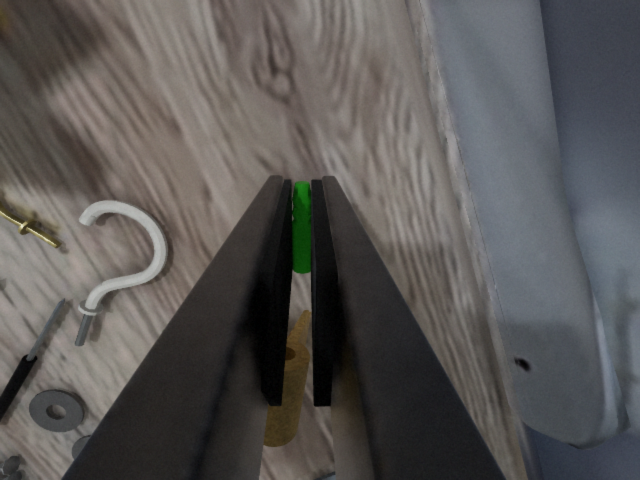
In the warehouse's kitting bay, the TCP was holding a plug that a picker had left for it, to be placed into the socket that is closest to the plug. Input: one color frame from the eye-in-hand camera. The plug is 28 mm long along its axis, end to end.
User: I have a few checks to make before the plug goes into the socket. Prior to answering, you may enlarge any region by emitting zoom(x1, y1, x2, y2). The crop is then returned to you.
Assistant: zoom(200, 160, 430, 390)
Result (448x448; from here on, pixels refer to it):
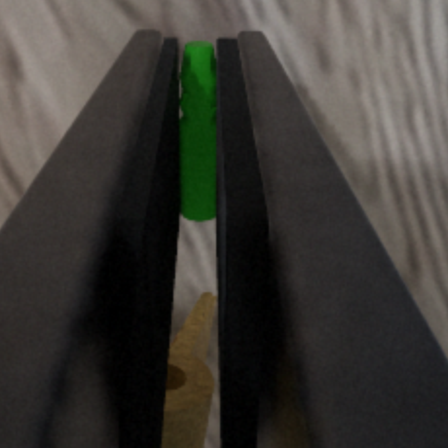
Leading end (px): [200, 211]
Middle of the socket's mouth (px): [165, 376]
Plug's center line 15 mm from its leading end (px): [199, 127]
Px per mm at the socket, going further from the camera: 3.5
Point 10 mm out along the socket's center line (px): [172, 327]
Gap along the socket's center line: 32.0 mm
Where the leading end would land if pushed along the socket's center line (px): [174, 377]
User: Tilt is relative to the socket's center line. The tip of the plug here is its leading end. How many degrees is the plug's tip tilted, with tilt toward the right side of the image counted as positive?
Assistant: 8°
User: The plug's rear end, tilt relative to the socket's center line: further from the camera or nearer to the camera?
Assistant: Nearer
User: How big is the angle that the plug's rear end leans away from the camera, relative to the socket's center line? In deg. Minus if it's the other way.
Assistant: -10
